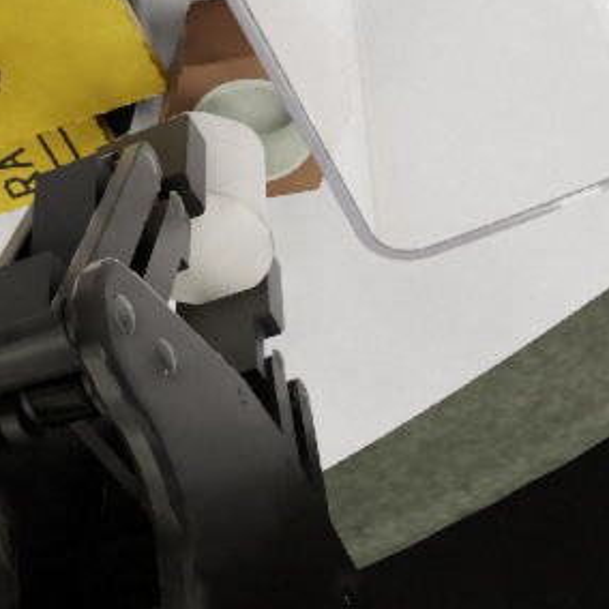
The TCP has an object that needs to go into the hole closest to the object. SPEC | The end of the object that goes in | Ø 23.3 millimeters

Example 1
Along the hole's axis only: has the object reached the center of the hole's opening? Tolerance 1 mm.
No
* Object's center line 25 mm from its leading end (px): [198, 248]
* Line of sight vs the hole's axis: 36°
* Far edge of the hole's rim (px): [248, 178]
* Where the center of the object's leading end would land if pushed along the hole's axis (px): [207, 112]
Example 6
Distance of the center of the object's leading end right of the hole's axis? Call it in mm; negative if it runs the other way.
-9.2
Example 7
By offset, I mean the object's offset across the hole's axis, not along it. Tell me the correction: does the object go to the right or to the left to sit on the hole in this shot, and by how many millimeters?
To the right, 9.2 millimeters
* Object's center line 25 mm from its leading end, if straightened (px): [195, 247]
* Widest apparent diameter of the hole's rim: 117 px
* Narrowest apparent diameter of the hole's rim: 94 px
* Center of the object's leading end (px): [203, 160]
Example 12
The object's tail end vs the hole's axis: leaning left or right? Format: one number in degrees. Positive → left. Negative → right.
-1
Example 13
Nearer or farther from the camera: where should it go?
farther
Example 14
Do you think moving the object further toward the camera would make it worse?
Yes
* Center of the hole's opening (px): [252, 132]
